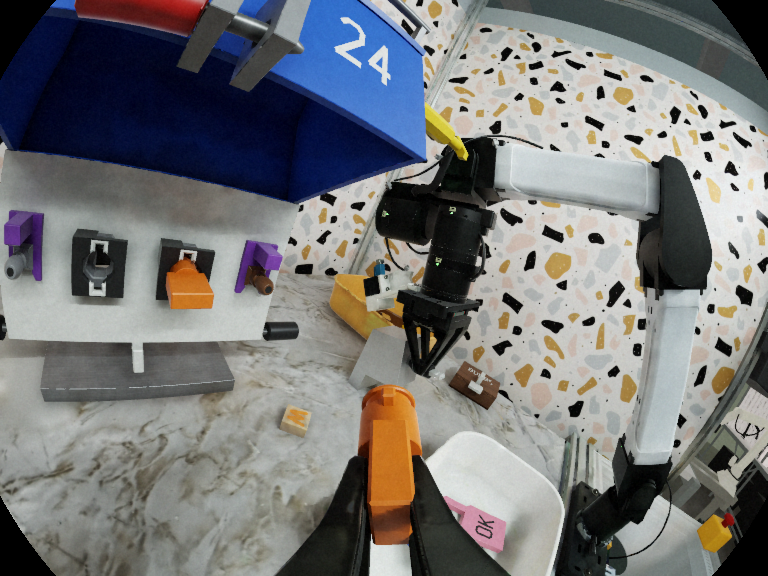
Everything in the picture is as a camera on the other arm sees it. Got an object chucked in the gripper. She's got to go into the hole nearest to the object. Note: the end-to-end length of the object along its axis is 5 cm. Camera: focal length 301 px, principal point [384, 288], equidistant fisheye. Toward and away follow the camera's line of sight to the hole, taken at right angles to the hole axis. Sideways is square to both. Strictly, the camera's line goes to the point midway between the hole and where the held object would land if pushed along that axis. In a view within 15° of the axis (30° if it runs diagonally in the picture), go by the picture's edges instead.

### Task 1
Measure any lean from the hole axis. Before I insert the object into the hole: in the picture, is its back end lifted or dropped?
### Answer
Dropped
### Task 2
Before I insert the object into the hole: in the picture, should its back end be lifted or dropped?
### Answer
Lifted
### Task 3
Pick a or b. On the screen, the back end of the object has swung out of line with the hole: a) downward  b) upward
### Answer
a
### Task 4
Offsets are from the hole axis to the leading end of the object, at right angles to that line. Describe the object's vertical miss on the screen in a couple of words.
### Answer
Too far down
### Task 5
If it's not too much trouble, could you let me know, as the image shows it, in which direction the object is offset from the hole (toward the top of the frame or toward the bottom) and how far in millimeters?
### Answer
Toward the bottom of the frame, 4 mm
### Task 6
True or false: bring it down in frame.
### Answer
False
